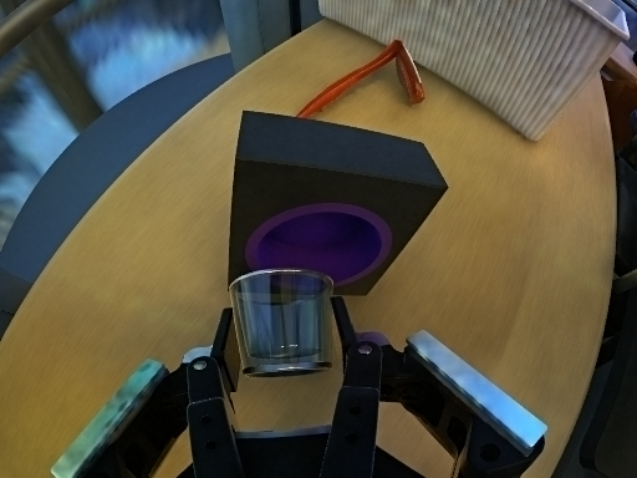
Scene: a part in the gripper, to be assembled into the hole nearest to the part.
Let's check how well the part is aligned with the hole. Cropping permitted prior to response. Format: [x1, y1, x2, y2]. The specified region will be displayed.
[130, 170, 430, 470]
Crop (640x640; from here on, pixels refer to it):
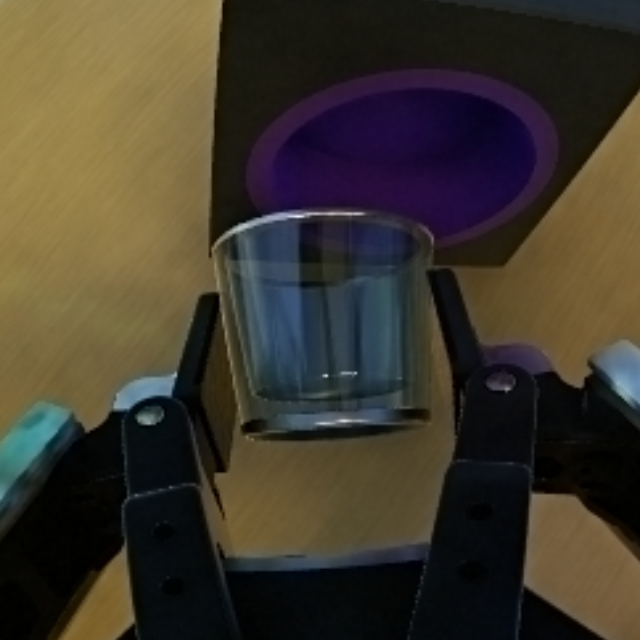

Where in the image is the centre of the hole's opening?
(404, 180)

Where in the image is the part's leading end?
(323, 251)

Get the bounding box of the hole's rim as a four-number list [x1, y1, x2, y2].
[269, 88, 535, 245]

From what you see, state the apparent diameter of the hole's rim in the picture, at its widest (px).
267

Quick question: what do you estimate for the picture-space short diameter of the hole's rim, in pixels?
154

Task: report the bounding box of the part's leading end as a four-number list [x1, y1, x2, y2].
[212, 206, 433, 284]

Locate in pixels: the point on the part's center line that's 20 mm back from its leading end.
(329, 339)

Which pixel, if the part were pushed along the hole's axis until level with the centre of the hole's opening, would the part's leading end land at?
(322, 232)

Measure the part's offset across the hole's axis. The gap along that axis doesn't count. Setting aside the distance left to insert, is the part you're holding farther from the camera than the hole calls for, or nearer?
Farther

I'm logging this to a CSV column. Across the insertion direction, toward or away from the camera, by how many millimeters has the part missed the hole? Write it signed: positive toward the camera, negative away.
-18.1

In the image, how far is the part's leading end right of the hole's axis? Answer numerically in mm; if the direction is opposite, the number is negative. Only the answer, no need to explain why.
-18.8

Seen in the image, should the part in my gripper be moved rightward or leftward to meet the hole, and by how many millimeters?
Rightward, 18.8 mm

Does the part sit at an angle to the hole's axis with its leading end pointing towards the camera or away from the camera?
Towards

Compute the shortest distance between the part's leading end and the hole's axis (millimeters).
26.1
